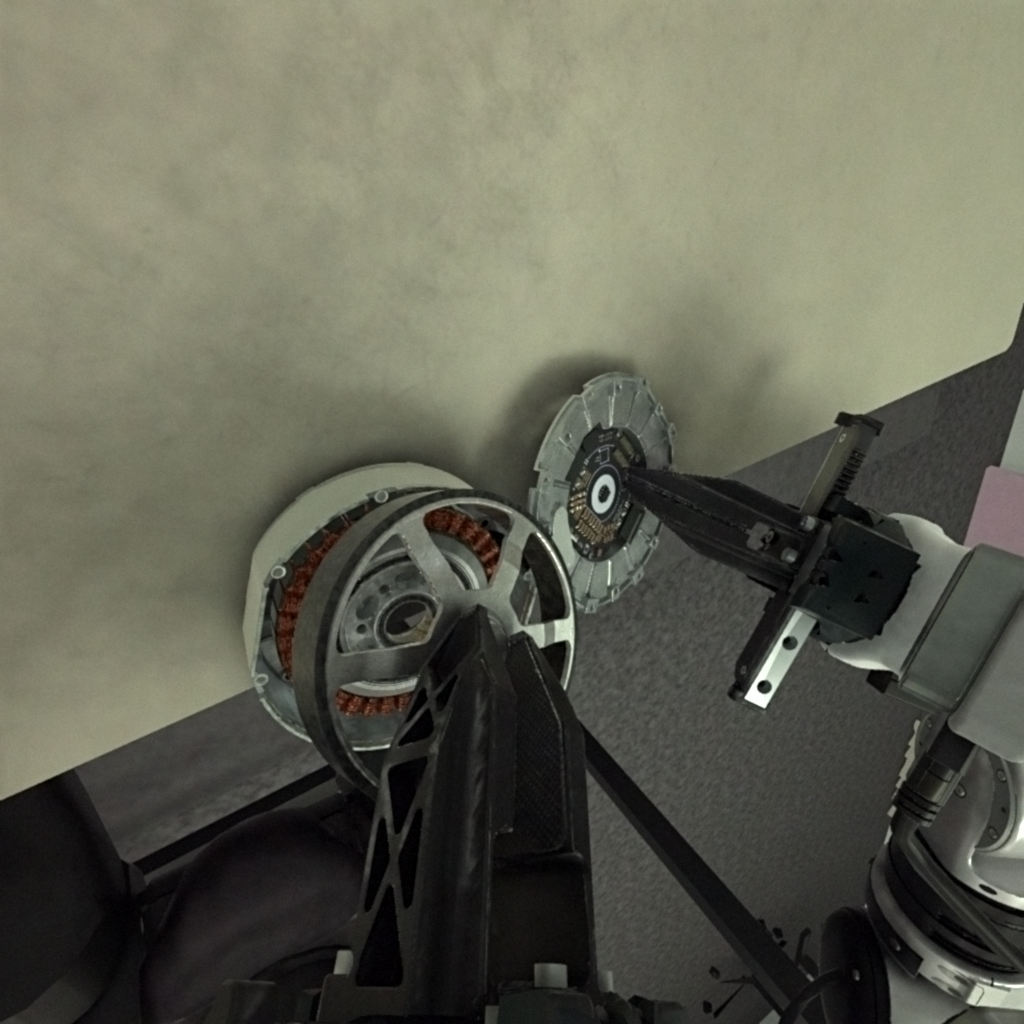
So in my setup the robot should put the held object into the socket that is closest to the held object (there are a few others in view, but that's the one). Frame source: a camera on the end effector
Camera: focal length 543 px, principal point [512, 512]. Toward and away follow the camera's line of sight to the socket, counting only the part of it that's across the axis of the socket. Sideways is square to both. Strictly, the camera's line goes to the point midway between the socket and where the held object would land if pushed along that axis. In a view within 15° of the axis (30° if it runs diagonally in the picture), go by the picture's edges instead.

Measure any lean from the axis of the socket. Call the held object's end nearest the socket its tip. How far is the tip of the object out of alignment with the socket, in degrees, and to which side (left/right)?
20.7 degrees, left
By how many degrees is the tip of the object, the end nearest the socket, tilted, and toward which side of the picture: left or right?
20.7° to the left
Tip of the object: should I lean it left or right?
Right.
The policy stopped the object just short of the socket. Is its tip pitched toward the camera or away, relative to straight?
Its tip is pitched away from the camera.
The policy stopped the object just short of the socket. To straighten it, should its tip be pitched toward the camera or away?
Its tip should be pitched toward the camera.
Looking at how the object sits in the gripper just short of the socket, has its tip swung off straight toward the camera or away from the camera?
Its tip has swung 13.6° away from the camera.
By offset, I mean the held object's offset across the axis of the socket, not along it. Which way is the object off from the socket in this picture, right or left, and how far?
Right, 1.4 mm
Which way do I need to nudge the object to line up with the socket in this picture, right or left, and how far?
Left, 1.4 mm
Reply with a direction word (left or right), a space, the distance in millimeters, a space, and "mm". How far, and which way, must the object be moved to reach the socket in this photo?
left 1.4 mm
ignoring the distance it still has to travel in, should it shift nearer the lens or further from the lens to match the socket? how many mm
further from the lens, 2.3 mm
